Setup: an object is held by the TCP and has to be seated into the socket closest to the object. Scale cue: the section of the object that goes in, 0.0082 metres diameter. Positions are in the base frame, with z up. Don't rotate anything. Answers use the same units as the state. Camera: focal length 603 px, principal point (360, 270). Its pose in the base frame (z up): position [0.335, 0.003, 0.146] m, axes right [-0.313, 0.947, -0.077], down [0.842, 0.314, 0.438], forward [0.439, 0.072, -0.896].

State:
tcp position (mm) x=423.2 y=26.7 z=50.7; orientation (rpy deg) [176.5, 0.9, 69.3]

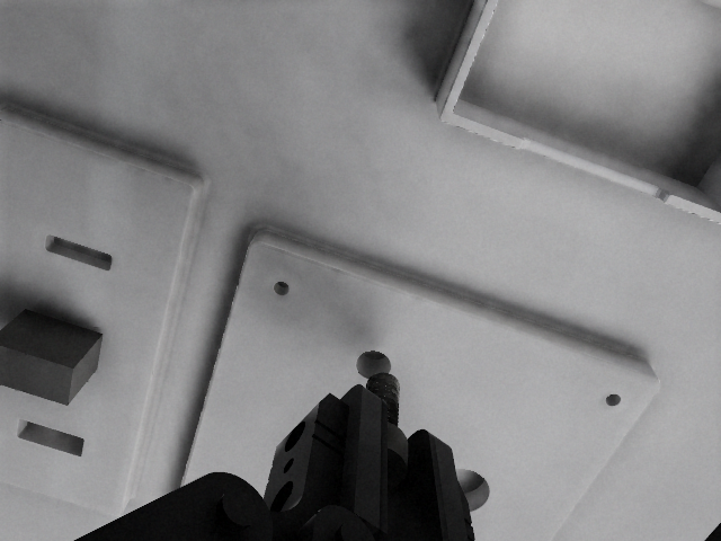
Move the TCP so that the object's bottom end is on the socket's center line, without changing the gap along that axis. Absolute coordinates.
x=425.5 y=24.4 z=50.7

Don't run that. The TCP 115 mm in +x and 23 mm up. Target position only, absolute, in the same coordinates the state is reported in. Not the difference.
x=538.2 y=26.7 z=73.7
